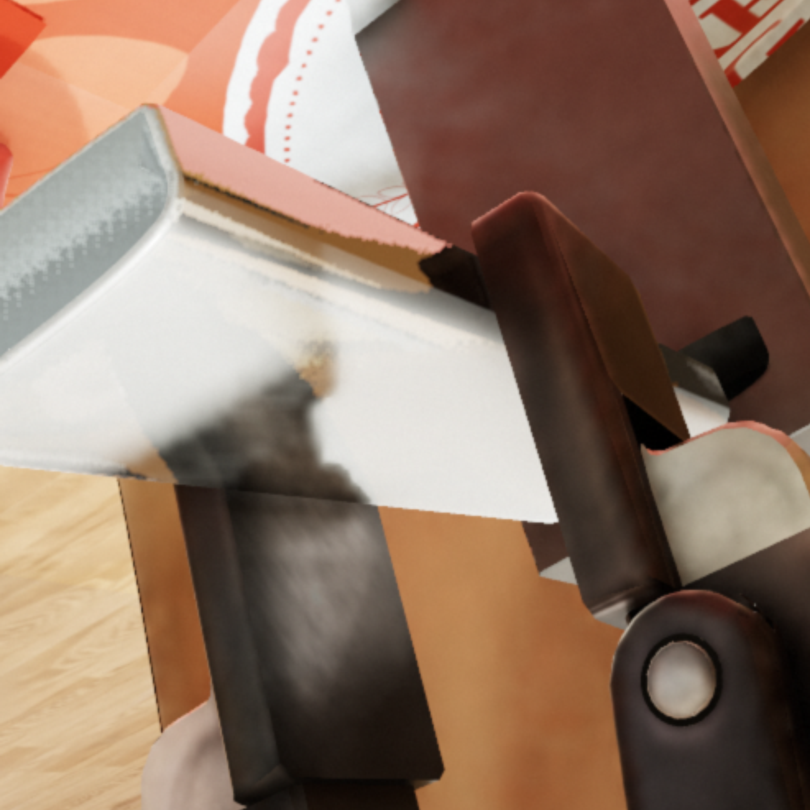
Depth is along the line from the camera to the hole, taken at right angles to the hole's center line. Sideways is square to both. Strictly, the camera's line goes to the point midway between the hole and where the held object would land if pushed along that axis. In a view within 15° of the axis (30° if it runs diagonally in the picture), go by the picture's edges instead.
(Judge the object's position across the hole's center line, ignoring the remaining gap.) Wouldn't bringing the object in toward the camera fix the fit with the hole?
No

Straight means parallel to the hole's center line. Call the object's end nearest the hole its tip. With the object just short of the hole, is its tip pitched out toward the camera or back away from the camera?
Back away from the camera

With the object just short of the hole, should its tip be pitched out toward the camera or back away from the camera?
Out toward the camera

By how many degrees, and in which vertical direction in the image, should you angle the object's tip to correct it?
4° down

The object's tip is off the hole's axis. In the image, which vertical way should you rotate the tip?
Down

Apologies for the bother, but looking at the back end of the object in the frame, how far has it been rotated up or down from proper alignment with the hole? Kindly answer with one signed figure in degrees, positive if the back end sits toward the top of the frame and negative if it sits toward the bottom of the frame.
-4°

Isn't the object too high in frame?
No
